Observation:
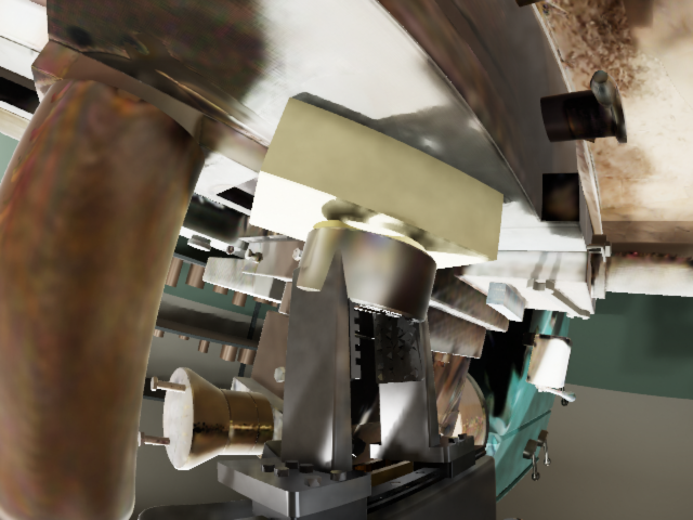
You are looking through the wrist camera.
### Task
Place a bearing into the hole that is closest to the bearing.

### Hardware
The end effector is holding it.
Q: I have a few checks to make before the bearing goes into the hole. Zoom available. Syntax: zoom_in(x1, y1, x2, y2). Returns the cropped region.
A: zoom_in(230, 80, 530, 380)
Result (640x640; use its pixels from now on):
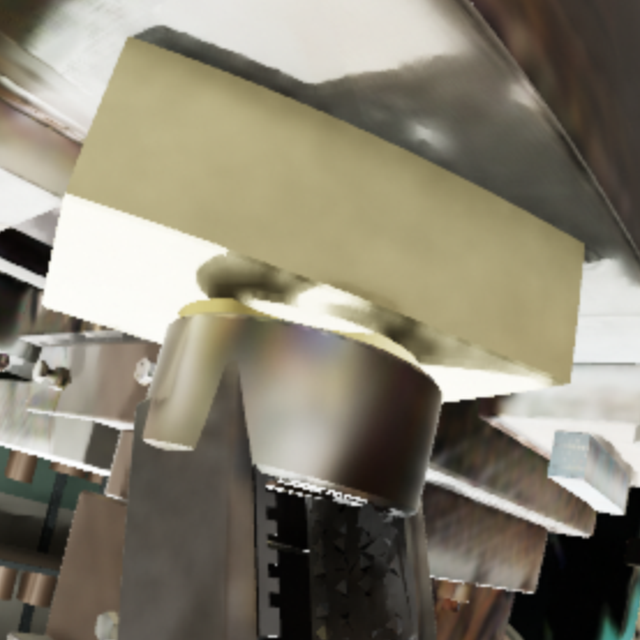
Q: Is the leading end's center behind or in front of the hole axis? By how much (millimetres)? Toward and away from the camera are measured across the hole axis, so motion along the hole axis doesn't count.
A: 28.3 mm in front
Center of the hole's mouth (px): [297, 345]
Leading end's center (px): [304, 362]
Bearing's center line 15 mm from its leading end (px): [284, 444]
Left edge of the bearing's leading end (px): [169, 328]
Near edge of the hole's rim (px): [305, 309]
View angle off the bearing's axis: 77 degrees
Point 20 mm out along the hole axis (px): [276, 434]
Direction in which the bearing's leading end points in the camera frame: [0.25, -0.95, 0.18]
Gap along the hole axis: 10.1 mm
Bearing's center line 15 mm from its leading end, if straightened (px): [285, 445]
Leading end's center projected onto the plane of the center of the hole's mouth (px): [317, 309]
